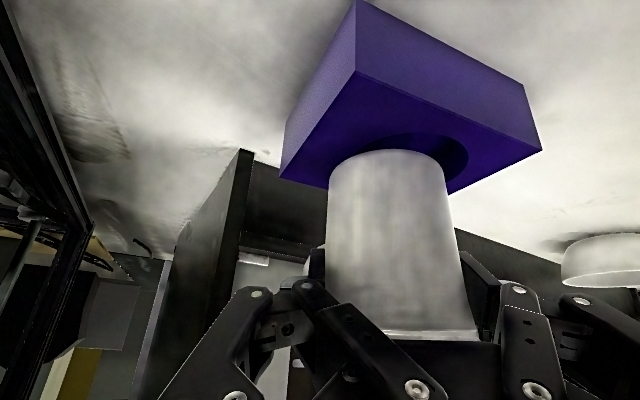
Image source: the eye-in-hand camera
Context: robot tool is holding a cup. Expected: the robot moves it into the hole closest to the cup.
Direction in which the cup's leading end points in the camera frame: [0.03, -0.92, 0.38]
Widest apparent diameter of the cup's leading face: 106 px
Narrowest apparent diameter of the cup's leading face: 48 px
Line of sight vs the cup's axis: 63°
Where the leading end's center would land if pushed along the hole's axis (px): (383, 169)
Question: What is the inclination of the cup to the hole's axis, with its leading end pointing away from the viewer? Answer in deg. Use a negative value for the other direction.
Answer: -2
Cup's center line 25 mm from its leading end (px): (386, 215)
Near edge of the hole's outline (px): (405, 133)
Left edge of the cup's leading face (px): (333, 179)
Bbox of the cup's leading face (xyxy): [332, 146, 438, 195]
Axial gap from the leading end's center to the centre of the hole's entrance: 0.35 cm
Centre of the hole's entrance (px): (405, 168)
